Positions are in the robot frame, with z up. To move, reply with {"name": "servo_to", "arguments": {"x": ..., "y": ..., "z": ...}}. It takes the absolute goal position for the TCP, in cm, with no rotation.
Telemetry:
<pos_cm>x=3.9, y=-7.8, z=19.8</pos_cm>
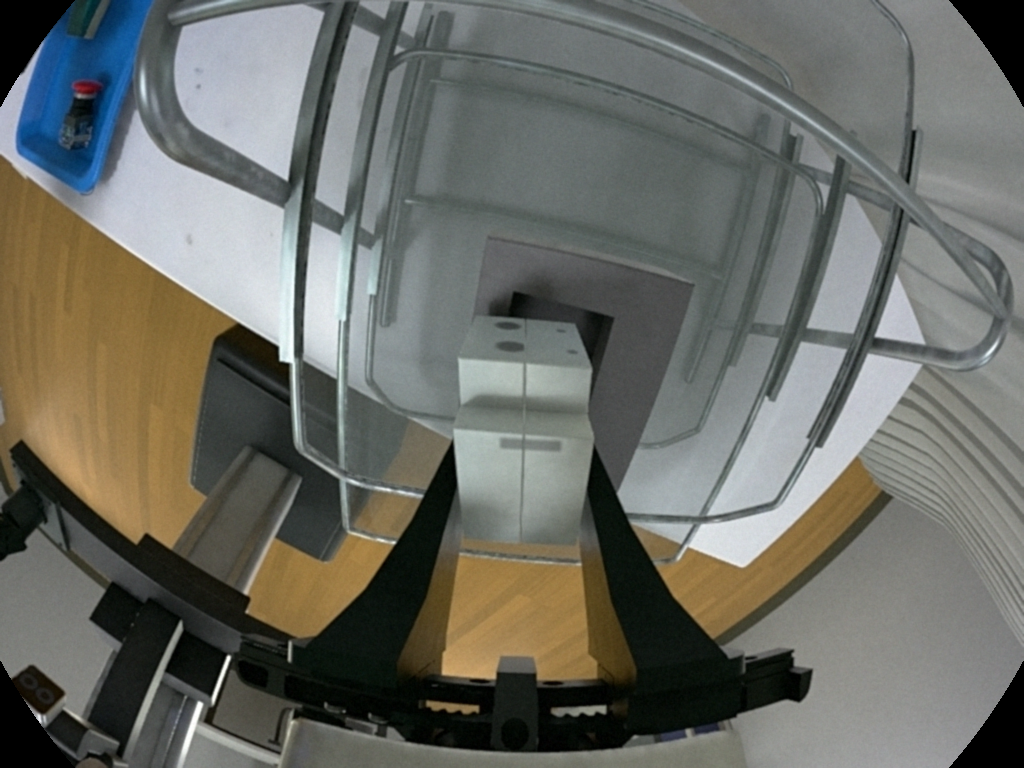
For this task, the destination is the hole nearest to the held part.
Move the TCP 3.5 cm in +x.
{"name": "servo_to", "arguments": {"x": 7.4, "y": -7.8, "z": 19.8}}
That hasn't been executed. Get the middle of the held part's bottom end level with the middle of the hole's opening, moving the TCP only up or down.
{"name": "servo_to", "arguments": {"x": 3.9, "y": -7.8, "z": 19.1}}
